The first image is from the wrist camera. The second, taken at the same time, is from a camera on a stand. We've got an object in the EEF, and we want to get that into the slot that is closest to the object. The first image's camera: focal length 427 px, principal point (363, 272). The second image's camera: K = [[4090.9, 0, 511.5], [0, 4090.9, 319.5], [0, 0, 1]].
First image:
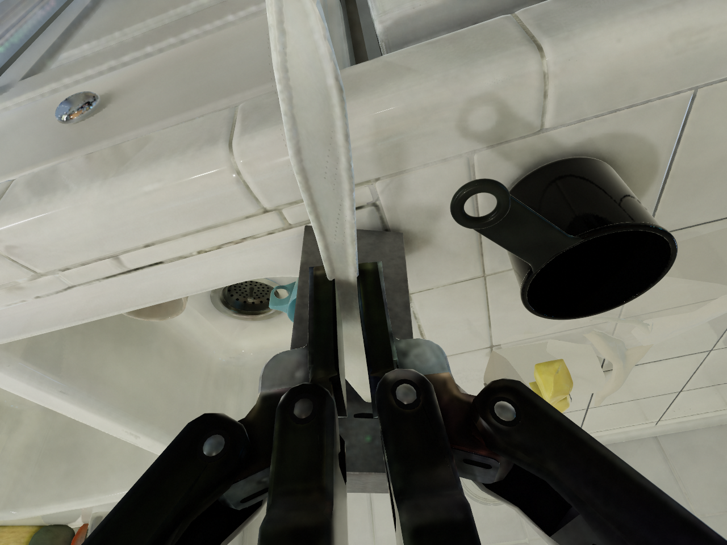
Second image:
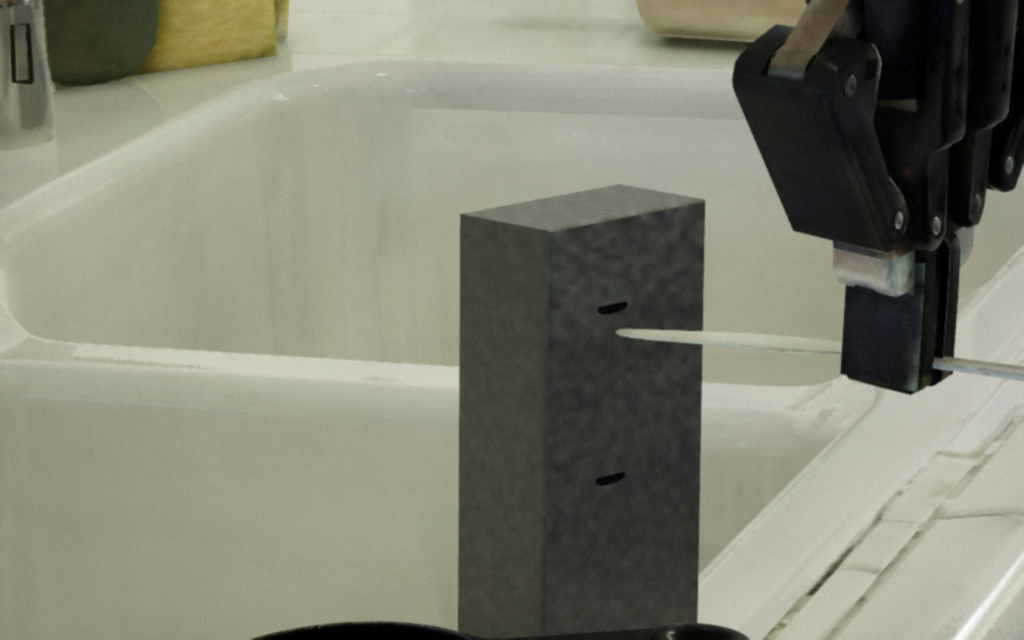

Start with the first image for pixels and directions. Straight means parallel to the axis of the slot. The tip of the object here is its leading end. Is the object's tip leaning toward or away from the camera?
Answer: It's leaning away from the camera.
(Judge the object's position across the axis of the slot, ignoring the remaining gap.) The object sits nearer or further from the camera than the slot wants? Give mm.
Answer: Further, 5.4 mm.
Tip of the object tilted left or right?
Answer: Right
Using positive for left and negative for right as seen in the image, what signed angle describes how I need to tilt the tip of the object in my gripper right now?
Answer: 10°
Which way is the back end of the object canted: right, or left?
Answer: It's canted left.
